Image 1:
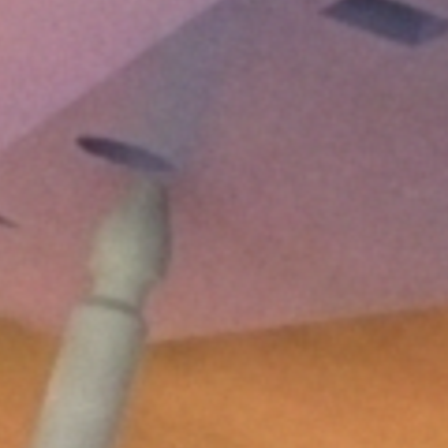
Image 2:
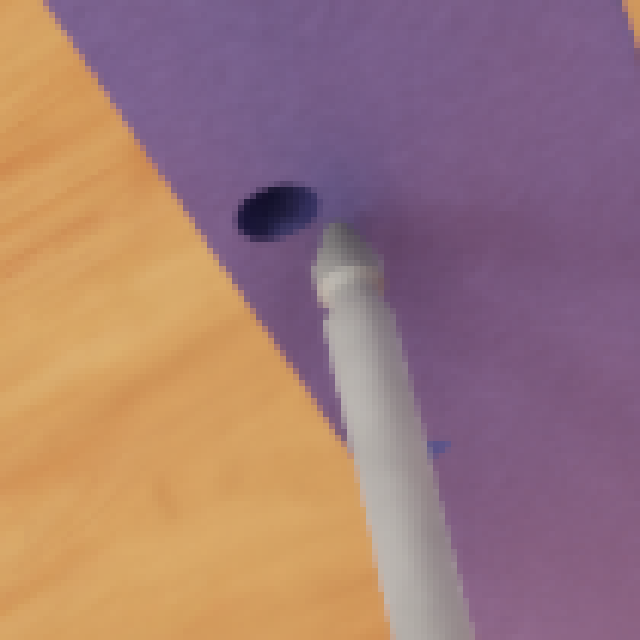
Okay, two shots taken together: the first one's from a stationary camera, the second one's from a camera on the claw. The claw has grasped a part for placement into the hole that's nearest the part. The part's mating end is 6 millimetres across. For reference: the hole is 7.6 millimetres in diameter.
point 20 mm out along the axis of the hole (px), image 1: (44, 409)

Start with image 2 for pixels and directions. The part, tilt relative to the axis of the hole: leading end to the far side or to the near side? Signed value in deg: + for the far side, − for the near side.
7.2

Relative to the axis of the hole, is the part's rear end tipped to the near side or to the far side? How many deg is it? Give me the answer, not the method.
7.2° to the near side
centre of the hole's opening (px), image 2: (277, 212)
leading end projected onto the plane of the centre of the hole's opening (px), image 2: (337, 227)
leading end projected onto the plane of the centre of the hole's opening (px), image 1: (153, 180)
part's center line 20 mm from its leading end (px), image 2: (376, 394)

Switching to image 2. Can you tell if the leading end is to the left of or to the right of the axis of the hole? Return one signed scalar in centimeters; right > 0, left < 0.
0.47

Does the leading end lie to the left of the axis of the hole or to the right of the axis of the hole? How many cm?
0.47 cm right
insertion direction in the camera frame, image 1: [0.31, -0.95, 0.09]

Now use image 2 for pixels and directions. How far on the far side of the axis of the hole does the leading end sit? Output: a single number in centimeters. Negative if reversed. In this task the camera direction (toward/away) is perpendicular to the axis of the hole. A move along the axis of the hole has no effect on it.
0.44
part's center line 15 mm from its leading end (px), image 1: (98, 362)
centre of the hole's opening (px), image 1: (124, 154)
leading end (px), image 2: (337, 228)
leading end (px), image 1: (152, 182)
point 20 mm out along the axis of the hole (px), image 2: (328, 395)
